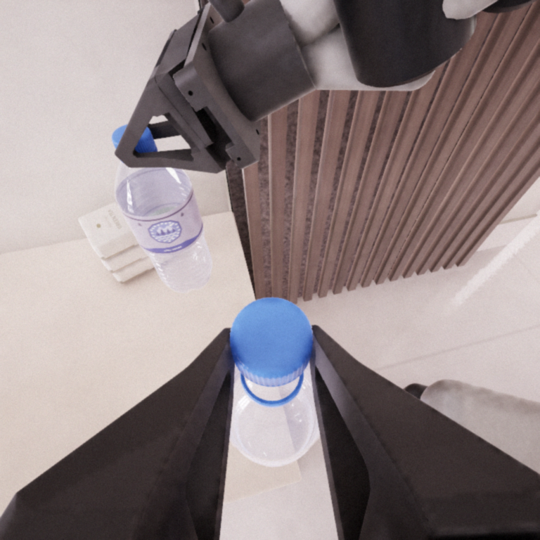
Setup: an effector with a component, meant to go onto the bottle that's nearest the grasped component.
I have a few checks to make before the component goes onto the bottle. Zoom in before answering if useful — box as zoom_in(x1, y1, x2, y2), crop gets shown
zoom_in(190, 290, 340, 440)
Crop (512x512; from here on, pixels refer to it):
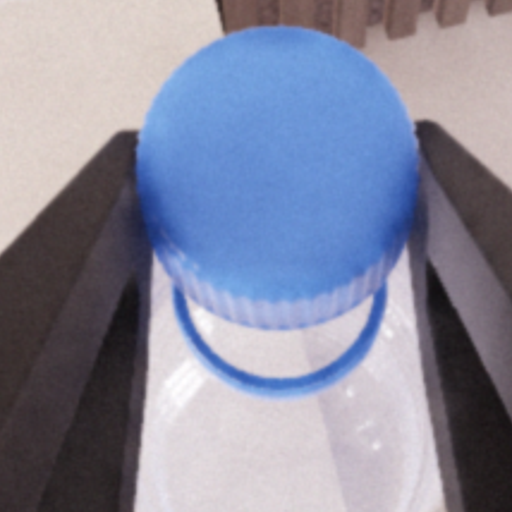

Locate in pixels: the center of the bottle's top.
[278, 252]

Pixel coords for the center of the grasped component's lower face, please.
[278, 189]

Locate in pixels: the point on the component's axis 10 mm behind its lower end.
[277, 160]

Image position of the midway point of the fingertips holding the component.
[277, 169]

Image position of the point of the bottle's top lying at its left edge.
[177, 255]

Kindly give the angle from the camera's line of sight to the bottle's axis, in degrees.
17°

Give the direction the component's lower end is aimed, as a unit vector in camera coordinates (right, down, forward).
[0.01, 0.51, 0.86]

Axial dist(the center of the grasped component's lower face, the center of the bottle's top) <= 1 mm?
no

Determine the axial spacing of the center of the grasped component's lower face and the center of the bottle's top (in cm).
2.26 cm

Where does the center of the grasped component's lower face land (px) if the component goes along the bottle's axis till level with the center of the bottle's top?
[279, 254]

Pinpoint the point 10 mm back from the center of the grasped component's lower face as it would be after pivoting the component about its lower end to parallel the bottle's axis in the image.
[277, 153]

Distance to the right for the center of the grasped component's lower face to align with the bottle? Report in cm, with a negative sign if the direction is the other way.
-0.01

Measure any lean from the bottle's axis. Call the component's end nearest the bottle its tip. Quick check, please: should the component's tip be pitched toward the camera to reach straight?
Yes

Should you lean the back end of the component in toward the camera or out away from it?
away

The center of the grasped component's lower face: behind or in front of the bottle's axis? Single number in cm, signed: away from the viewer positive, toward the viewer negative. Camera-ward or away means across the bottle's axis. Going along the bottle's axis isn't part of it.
-0.01

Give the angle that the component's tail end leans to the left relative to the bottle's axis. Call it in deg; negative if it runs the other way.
0

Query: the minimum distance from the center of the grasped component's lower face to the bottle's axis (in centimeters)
0.02 cm
